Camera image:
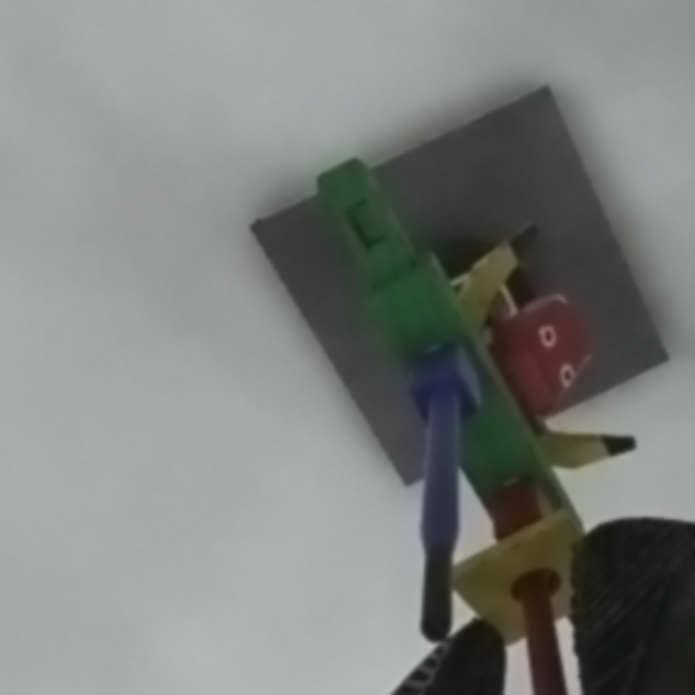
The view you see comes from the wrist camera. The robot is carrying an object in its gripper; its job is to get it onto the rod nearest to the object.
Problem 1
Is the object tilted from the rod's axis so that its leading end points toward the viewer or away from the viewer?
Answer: toward

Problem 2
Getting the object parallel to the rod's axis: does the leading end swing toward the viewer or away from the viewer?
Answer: away

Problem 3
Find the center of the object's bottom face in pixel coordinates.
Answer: x=532, y=573

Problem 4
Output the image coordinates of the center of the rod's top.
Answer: x=527, y=543

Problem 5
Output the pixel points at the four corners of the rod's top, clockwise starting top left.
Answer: x=491, y=535, x=539, y=511, x=562, y=551, x=516, y=575

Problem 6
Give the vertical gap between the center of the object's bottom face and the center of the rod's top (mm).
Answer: 11.6 mm

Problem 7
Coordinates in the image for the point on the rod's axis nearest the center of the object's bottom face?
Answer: x=532, y=573

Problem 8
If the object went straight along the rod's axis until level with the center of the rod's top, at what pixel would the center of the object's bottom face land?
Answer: x=528, y=544
